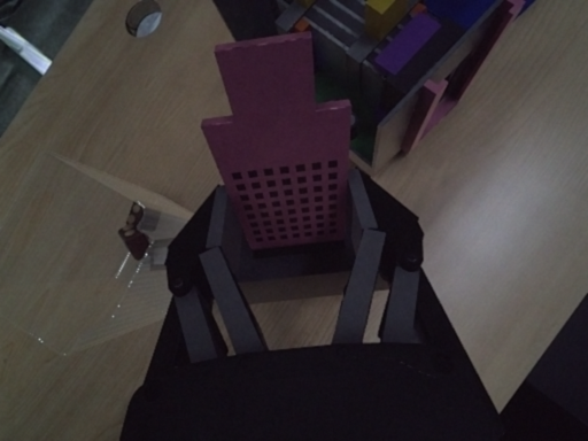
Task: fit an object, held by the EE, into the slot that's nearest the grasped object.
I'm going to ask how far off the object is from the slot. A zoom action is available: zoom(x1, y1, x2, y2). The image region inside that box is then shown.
zoom(90, 0, 430, 340)
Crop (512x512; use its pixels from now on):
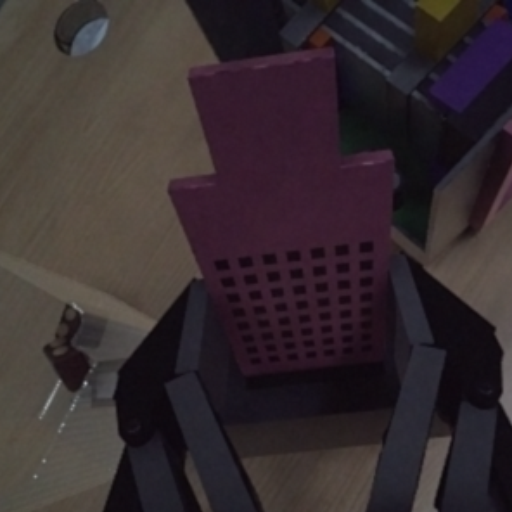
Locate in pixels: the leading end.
[313, 365]
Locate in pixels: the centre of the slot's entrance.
[315, 375]
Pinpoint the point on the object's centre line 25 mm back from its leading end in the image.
[306, 326]
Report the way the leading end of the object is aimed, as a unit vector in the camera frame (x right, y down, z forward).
[0.11, 0.62, 0.78]
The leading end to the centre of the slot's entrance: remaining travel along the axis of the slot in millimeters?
8.4 mm
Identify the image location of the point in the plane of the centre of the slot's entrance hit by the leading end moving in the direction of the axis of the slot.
[315, 376]
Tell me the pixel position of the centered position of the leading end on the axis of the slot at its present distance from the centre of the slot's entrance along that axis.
[313, 364]
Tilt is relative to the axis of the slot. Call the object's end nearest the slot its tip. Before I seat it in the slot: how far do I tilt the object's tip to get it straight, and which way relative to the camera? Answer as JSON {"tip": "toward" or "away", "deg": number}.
{"tip": "away", "deg": 2.5}
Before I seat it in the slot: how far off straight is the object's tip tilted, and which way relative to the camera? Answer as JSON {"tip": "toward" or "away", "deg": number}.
{"tip": "toward", "deg": 2.5}
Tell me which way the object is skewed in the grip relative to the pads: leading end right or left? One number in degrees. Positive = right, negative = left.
-0.3
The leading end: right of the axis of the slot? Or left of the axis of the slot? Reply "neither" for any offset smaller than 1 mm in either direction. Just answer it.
neither
